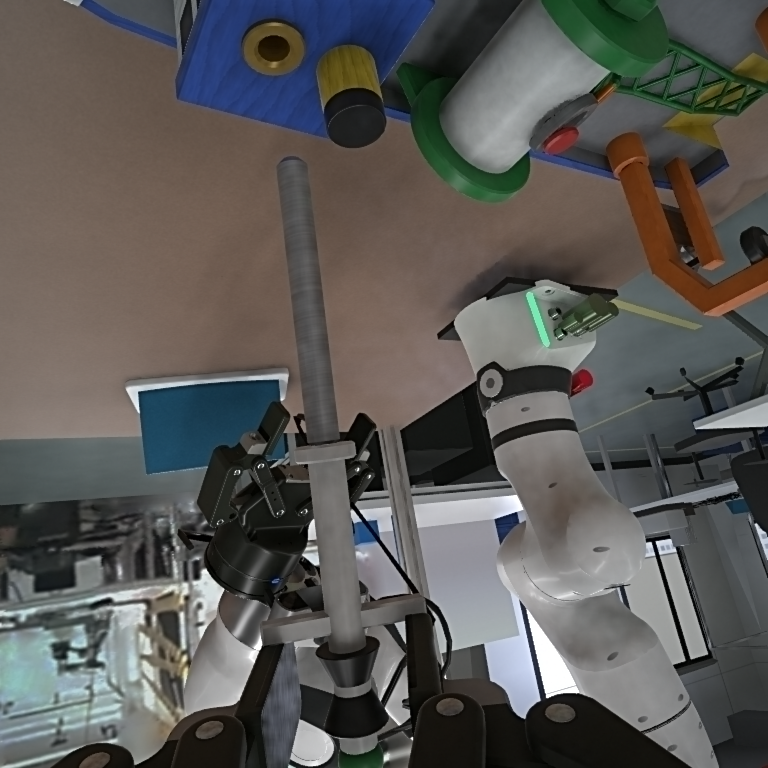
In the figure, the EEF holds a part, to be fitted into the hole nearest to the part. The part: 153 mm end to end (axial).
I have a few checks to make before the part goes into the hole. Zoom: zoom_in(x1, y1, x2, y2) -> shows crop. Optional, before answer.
zoom_in(140, 0, 430, 290)
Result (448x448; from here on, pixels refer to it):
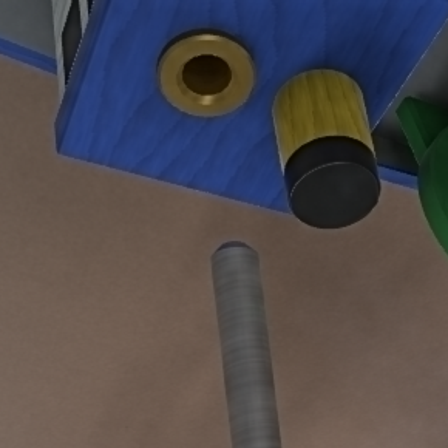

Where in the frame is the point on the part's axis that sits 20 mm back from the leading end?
[247, 366]

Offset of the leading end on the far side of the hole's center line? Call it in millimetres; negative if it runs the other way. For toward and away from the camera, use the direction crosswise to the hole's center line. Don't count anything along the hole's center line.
2

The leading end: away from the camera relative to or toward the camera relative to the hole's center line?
Away

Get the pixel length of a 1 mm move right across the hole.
5.8

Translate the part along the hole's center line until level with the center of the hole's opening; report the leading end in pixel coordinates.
[210, 86]

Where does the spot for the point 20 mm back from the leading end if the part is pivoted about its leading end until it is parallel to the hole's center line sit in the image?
[248, 351]

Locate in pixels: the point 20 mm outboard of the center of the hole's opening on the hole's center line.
[220, 171]

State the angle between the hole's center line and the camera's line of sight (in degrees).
43

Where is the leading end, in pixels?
[233, 246]

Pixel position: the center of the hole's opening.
[207, 79]

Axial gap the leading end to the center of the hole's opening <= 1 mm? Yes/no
No

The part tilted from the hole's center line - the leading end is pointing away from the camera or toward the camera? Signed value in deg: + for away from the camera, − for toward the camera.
-16

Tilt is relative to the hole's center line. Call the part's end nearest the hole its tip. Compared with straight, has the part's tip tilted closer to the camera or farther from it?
Closer to the camera.

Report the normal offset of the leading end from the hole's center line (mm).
2
